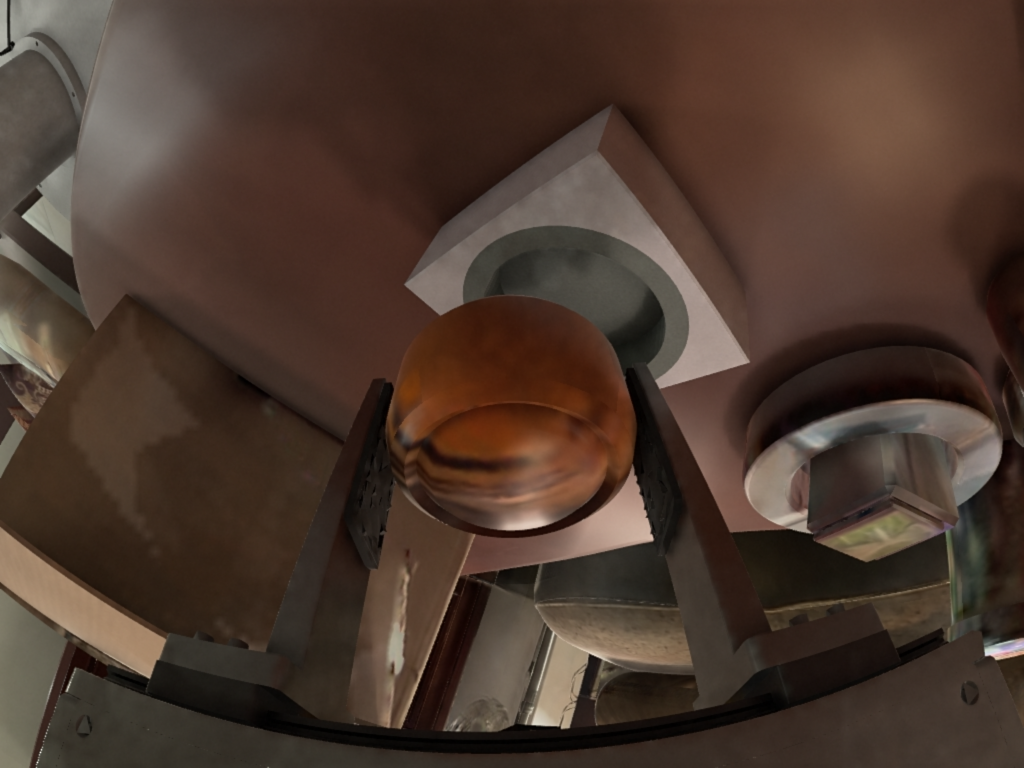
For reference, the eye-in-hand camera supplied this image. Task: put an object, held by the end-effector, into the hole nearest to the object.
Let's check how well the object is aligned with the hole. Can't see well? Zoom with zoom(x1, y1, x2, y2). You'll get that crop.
zoom(300, 0, 830, 530)
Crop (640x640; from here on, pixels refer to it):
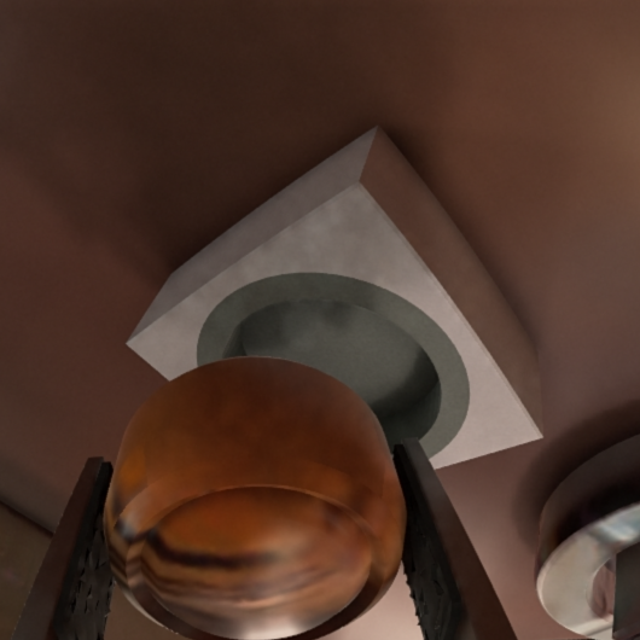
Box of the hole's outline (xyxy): [222, 298, 441, 460]
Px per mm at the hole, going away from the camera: 2.2
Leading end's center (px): (253, 462)
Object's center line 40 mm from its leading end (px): (256, 585)

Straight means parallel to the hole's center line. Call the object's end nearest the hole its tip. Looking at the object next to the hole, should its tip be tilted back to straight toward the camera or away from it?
Its tip should be tilted back toward the camera.

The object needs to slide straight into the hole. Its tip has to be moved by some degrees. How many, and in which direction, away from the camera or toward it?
18 degrees, toward the camera.

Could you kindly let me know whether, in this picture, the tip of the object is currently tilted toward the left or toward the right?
The tip is tilted toward the left.

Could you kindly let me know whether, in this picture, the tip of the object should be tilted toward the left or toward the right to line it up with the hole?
The tip should be tilted toward the right.
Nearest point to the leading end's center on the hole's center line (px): (299, 490)
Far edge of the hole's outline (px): (305, 452)
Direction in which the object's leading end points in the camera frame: [-0.02, -0.64, 0.77]
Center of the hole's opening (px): (328, 389)

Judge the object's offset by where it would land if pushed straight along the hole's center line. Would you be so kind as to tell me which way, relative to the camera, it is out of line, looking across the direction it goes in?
Toward the camera
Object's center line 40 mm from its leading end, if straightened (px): (203, 602)
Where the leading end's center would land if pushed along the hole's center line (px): (289, 362)
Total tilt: 23 deg
